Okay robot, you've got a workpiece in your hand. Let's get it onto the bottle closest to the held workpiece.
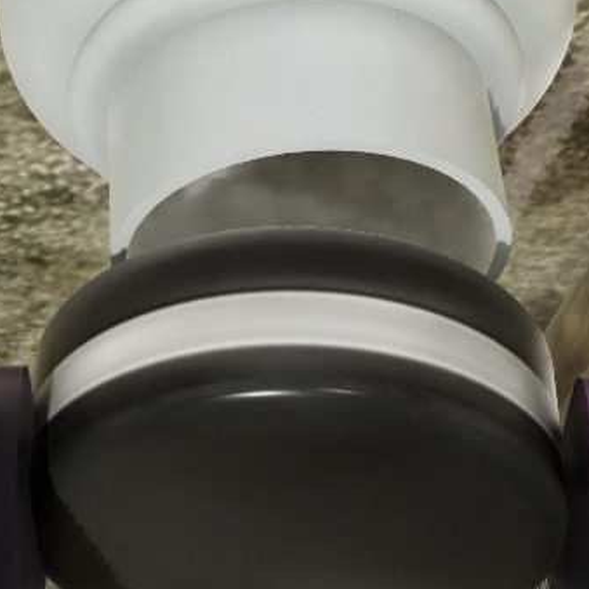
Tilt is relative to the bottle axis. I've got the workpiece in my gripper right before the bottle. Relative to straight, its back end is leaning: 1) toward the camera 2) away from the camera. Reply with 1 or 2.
1
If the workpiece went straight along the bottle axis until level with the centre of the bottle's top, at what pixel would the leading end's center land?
(284, 287)
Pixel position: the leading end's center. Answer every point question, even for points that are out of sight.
(291, 377)
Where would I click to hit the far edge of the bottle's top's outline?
(317, 359)
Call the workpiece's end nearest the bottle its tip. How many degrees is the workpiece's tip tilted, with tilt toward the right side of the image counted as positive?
4°
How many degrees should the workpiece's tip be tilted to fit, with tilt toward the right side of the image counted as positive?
-4°
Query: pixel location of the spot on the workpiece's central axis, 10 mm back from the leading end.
(292, 493)
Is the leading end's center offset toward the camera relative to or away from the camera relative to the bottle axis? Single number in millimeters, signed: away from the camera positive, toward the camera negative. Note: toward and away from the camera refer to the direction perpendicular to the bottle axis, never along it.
3.9
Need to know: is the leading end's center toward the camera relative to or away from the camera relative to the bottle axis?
away
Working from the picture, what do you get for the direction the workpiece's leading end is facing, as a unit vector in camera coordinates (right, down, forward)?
[0.03, -0.71, 0.70]
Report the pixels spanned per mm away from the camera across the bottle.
6.8
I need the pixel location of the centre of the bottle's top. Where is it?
(309, 258)
